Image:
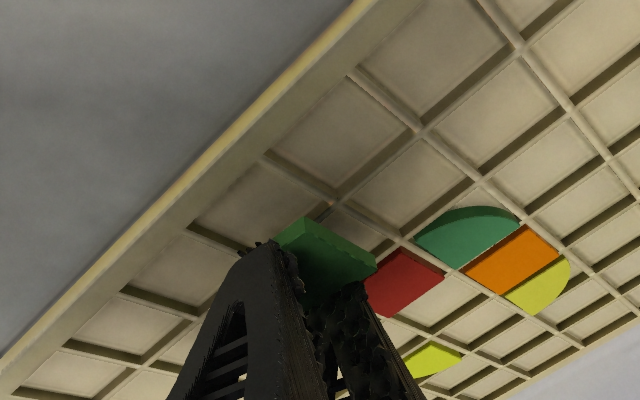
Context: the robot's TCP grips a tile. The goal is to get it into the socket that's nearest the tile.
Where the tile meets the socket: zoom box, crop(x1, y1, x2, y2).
crop(170, 50, 520, 400)
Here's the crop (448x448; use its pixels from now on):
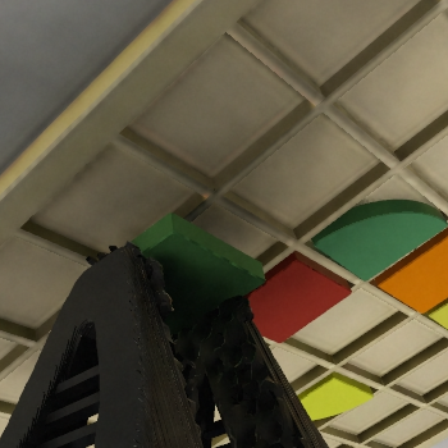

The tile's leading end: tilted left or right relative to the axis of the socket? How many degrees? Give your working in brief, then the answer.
Leading end at [172, 270]
10 mm back along its center line: [176, 313]
If it were straight, that would be at [183, 311]
The difference has a component of 7.2 px left
At about 5.31 px/mm, that's 7.2 / 5.31 = 1.4 mm
Its tail end leans asin(1.4 / 10) = 8° that way, so its leading end points right
Answer: Right, 8°

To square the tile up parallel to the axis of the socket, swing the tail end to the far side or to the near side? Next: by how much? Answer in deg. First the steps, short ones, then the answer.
Leading end at [172, 270]
10 mm back along its center line: [176, 313]
If it were straight, that would be at [183, 311]
The difference has a component of 1.1 px to the far side
At about 3.03 px/mm, that's 1.1 / 3.03 = 0.4 mm
Its tail end leans asin(0.4 / 10) = 2° that way, so its leading end points to the near side
Answer: Near side, 2°

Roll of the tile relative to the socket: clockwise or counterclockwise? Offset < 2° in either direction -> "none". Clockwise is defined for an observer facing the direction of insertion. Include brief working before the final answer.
Across its leading end, its midline runs from [128, 300] to [219, 238]
Matched to the socket, that would run from [127, 299] to [220, 238]
So it's rolled about 1° counterclockwise
Answer: none

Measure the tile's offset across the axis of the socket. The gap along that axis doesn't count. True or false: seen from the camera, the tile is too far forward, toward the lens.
False

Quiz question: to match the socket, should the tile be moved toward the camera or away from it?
Toward it

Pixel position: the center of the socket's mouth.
[115, 212]

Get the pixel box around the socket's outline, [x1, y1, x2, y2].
[18, 140, 207, 272]

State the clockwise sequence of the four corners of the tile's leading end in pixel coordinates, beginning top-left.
[79, 278], [170, 210], [263, 262], [173, 319]

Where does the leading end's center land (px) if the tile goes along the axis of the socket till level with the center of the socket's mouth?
[157, 220]
